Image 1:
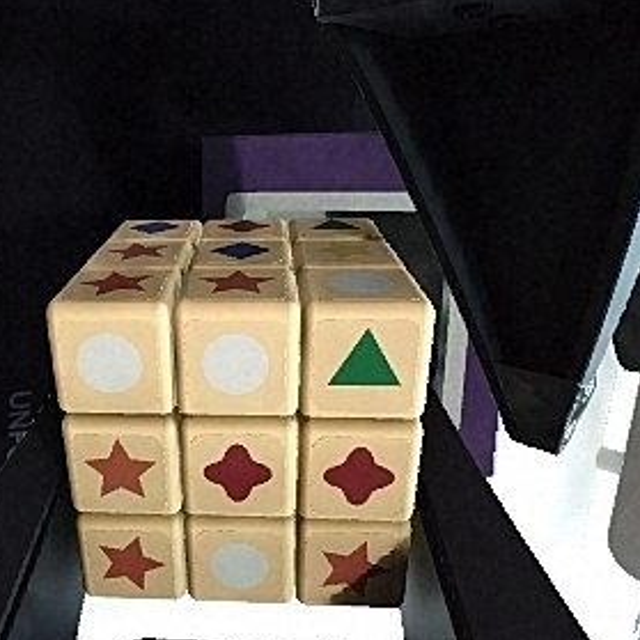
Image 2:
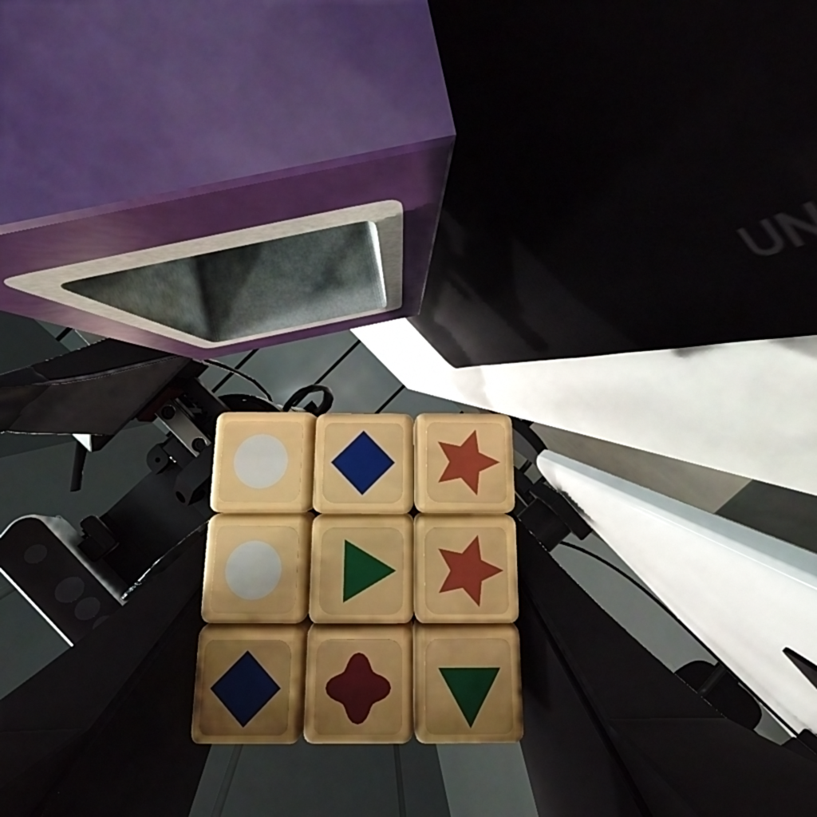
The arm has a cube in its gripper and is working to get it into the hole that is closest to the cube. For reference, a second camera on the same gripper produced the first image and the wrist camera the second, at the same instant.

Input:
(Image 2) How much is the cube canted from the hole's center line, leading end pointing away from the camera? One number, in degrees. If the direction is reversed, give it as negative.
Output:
7
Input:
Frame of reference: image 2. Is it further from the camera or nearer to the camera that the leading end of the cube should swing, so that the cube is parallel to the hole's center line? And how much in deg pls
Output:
7 degrees nearer
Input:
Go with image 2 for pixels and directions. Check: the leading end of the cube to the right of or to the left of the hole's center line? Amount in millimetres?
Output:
19.4 mm right
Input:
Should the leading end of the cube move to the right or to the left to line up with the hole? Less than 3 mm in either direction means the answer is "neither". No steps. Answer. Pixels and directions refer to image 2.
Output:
left
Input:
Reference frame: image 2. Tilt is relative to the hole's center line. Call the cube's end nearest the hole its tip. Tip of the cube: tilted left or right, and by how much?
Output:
Right by 13°
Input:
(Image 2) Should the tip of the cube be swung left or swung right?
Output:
It should be swung left.
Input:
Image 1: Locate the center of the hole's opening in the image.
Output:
(340, 313)
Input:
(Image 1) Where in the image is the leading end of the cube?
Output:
(245, 332)
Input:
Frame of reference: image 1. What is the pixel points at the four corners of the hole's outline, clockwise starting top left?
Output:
(242, 210), (457, 211), (441, 419), (242, 399)
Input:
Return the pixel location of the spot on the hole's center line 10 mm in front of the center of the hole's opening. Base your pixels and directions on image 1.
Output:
(337, 321)
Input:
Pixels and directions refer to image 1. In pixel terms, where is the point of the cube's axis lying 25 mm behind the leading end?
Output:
(242, 379)
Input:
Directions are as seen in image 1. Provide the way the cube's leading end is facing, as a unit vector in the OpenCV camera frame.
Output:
[0.09, -0.38, 0.92]
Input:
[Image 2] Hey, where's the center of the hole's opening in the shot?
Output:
(270, 299)
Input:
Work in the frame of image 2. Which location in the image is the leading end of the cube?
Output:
(375, 426)
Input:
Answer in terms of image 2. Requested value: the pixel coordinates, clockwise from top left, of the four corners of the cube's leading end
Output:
(215, 409), (512, 409), (464, 435), (297, 435)
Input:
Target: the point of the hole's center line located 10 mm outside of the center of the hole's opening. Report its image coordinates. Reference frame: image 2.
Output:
(278, 337)
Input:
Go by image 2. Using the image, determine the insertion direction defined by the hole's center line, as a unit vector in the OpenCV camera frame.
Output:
[-0.21, -0.98, 0.00]
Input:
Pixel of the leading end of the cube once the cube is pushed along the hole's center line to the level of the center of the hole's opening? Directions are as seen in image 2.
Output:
(345, 287)
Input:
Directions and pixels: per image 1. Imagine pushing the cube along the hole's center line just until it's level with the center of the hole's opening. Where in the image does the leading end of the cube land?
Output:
(275, 302)
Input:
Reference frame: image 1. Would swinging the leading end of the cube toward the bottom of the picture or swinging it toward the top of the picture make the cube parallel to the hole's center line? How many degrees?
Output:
9 degrees down
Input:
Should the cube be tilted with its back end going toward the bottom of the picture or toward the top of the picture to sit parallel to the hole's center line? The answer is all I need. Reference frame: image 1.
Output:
up
